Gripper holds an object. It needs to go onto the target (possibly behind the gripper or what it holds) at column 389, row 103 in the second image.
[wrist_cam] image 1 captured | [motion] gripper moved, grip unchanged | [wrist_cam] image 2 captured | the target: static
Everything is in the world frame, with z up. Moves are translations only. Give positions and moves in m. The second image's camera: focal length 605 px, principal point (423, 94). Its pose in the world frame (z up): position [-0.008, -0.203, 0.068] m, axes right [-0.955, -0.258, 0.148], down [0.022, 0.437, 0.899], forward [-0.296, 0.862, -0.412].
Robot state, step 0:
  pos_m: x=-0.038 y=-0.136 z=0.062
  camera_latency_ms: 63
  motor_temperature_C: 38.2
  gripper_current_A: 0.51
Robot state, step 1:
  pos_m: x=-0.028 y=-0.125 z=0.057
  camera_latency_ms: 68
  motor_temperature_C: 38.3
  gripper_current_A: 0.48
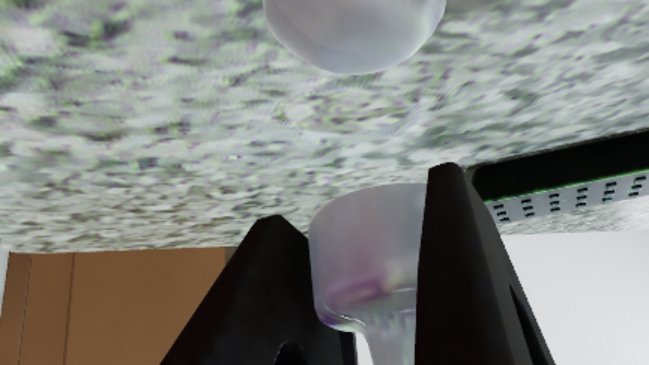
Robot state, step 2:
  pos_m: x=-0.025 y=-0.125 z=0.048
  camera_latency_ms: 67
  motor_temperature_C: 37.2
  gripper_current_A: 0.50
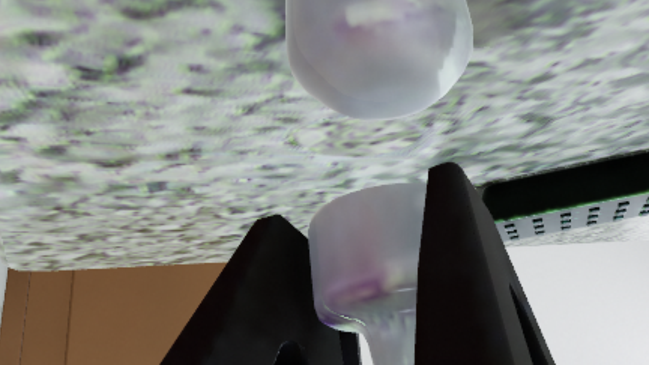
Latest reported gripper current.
0.50 A
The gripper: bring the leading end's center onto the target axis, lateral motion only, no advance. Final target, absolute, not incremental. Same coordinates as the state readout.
x=-0.027 y=-0.126 z=0.048
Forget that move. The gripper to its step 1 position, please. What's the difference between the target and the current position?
x=-0.003 y=0.000 z=0.009
